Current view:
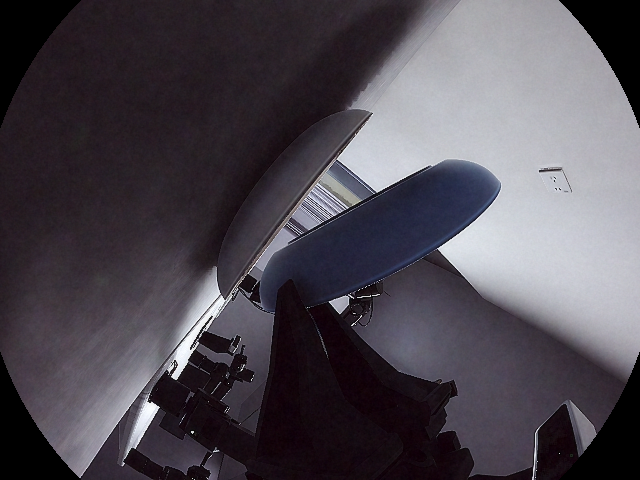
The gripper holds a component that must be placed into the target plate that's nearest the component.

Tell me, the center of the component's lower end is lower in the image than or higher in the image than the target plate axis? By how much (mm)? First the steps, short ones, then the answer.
Leading end at [358, 203], target plate at [297, 205]
Gap along the axis ≈ 36.1 mm
Pushed straight in, it lands at [321, 173]
Its miss has a component of 39.7 px toward the top of the picture
Scale that way ≈ 1.23 px/mm
Offset = 39.7 / 1.23 = 32.3 mm
Answer: higher, 32.3 mm
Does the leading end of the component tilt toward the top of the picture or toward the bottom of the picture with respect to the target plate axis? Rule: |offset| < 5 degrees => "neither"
up
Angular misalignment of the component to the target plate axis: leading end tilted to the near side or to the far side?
far side
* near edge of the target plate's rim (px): [284, 216]
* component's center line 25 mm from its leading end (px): [374, 232]
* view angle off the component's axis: 90 degrees
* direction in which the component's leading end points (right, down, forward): [-0.48, -0.87, -0.05]
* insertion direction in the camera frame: [-0.78, -0.60, -0.15]
